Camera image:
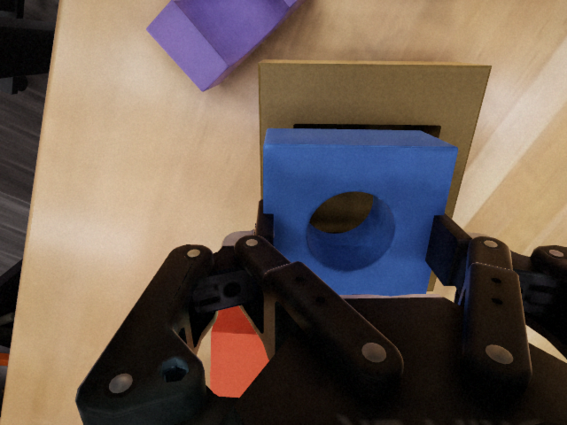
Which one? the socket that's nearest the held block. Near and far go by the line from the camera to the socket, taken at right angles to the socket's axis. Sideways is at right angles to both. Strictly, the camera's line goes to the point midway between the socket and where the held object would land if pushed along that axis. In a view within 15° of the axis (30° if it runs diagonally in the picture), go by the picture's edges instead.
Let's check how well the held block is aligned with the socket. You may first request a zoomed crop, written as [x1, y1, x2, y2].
[140, 10, 490, 360]
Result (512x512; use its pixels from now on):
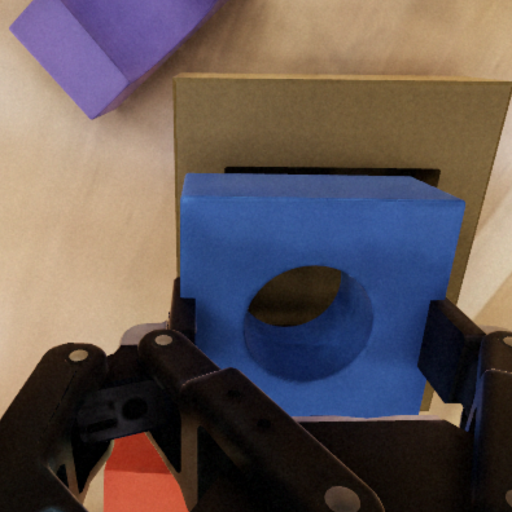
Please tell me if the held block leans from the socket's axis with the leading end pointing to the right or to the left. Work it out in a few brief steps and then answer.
Leading end at (289, 280)
30 mm back along its center line: (306, 316)
If it were straight, that would be at (302, 321)
The difference has a component of 5.2 px to the right
At about 3.33 px/mm, that's 5.2 / 3.33 = 1.6 mm
Its rear end leans asin(1.6 / 30) = 3° that way, so its leading end points to the left
Answer: Left
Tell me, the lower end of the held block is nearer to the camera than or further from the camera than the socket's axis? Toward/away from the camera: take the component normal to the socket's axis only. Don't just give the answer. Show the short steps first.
Leading end at (289, 280), socket at (320, 267)
Gap along the axis ≈ 14.1 mm
Pushed straight in, it lands at (284, 265)
Its miss has a component of 14.8 px nearer to the camera
Scale that way ≈ 2.36 px/mm
Offset = 14.8 / 2.36 = 6.3 mm
Answer: Nearer
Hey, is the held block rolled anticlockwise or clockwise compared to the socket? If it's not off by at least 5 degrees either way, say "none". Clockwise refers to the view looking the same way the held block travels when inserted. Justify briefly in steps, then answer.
Across its leading end, its midline runs from (184, 279) to (393, 281)
Matched to the socket, that would run from (184, 280) to (393, 280)
So it's rolled about 1° clockwise
Answer: none
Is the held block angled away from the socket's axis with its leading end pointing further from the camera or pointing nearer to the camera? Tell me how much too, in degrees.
Further, 2 degrees
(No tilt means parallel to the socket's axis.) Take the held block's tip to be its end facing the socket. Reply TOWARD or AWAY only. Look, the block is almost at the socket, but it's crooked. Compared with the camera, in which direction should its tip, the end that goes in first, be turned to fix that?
TOWARD
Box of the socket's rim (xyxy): [220, 166, 441, 352]
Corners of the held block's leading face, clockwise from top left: (184, 172), (412, 175), (377, 371), (184, 369)
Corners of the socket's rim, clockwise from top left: (224, 166), (441, 168), (401, 352), (220, 349)
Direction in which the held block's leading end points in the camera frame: [-0.02, -0.40, 0.92]
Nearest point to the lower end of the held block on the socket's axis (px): (328, 282)
